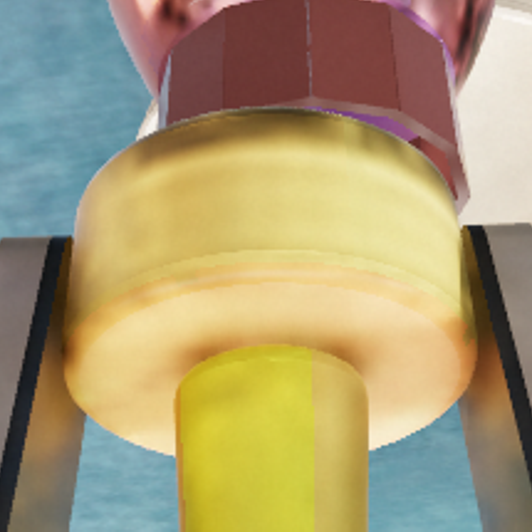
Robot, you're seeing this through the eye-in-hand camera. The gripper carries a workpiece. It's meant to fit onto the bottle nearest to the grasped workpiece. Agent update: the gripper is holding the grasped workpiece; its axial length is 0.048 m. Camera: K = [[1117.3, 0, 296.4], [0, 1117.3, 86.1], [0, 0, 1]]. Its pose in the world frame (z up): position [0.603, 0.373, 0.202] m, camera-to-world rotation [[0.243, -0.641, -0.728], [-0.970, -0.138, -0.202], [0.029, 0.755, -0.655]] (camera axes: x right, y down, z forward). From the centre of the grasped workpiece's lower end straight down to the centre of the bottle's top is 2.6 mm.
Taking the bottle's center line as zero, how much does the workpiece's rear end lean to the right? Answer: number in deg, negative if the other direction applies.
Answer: 0
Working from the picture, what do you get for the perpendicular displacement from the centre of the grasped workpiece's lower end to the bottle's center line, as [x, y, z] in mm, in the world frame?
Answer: [1.2, -4.7, 0.0]
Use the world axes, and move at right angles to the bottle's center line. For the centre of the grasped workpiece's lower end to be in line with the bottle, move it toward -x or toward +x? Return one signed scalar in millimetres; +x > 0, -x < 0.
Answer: 1.2
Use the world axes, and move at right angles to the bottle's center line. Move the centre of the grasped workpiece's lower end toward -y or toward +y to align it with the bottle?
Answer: -y
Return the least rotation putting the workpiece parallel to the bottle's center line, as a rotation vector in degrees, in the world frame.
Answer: [0, -1, 0]
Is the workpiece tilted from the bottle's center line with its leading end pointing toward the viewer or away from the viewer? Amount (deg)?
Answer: 1 degree away
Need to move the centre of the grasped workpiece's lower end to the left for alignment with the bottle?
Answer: no
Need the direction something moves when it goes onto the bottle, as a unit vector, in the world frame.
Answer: [0.00, 0.00, -1.00]
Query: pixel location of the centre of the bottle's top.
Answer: (311, 201)
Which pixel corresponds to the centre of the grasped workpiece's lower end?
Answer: (267, 221)
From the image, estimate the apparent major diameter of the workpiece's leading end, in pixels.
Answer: 376
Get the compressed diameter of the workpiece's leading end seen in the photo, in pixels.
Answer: 217
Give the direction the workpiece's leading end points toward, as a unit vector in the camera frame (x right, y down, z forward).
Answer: [-0.04, -0.74, 0.67]
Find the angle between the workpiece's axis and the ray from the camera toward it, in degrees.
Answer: 55
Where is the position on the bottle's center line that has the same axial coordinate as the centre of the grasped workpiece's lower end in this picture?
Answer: (312, 220)
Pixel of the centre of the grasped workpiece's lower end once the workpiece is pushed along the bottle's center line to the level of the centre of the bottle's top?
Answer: (267, 202)
